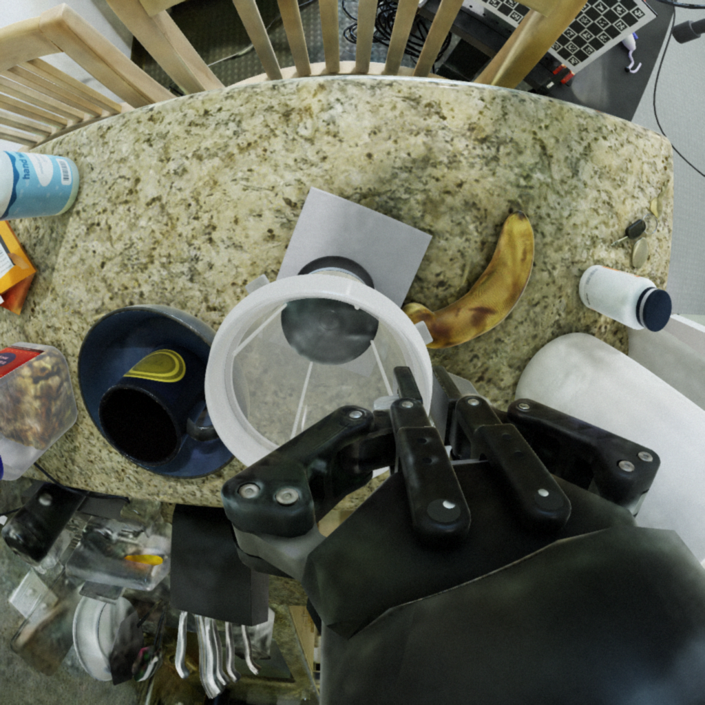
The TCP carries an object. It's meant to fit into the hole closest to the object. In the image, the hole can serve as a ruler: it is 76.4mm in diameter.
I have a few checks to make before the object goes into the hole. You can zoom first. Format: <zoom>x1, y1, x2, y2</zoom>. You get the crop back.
<zoom>230, 230, 450, 450</zoom>
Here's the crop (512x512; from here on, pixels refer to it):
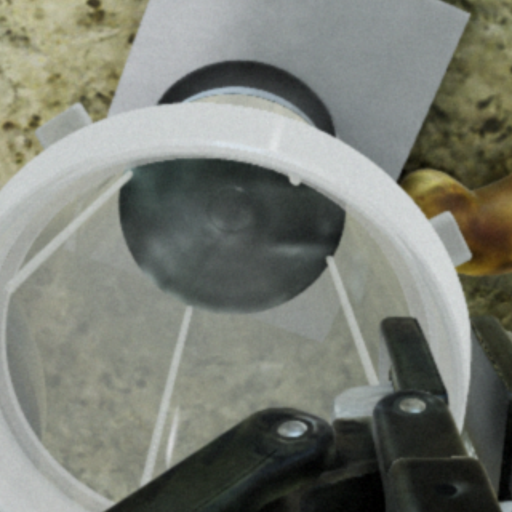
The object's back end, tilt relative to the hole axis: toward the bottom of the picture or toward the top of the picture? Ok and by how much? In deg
down, 1 deg
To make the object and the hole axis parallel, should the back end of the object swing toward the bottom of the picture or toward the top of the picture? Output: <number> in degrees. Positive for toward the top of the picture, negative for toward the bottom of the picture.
+1
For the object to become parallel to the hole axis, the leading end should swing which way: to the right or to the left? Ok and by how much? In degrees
0 deg
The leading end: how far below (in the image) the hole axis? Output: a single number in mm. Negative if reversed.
+4.7
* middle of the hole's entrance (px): (239, 162)
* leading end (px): (235, 184)
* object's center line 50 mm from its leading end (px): (228, 226)
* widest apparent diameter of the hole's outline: 204 px
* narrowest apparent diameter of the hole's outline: 197 px
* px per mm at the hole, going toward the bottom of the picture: 2.6
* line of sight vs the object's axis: 15 deg
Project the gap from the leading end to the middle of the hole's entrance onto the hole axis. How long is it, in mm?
Unclear from nearly end-on: roughly 0 to 20 mm. A side view would settle it.
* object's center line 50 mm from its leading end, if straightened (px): (229, 223)
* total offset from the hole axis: 4.8 mm
